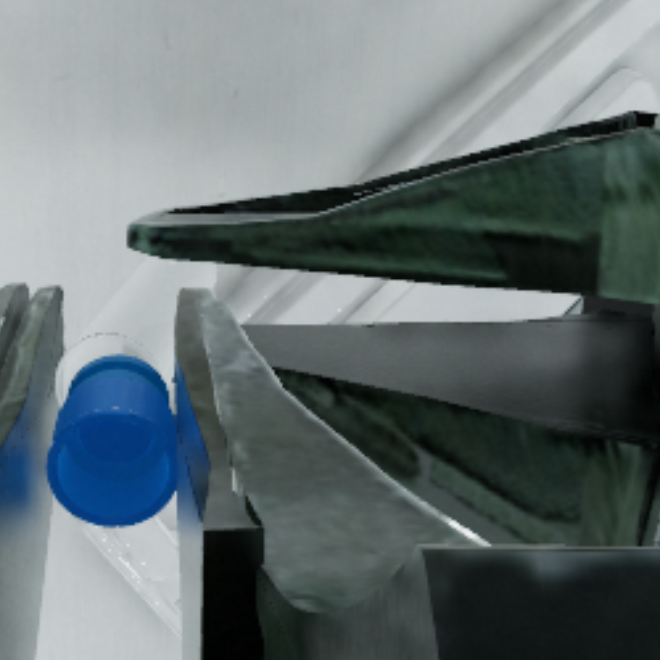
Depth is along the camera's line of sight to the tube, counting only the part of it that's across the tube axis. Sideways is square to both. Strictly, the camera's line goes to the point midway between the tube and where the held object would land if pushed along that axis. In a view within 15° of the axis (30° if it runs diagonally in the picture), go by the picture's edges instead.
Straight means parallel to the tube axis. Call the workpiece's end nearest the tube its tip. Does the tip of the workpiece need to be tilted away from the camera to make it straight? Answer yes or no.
yes

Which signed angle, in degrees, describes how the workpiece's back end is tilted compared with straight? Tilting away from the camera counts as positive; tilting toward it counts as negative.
+5°

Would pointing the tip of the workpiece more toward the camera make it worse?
Yes

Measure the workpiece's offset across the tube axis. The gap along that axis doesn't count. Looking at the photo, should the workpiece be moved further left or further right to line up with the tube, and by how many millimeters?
Further left, 1.4 mm

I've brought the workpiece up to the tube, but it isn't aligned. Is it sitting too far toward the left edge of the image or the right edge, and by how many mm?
The right edge, 1.4 mm

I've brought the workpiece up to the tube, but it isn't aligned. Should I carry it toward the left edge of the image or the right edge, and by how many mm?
The left edge, 1.4 mm

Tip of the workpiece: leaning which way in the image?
Left

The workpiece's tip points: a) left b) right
a
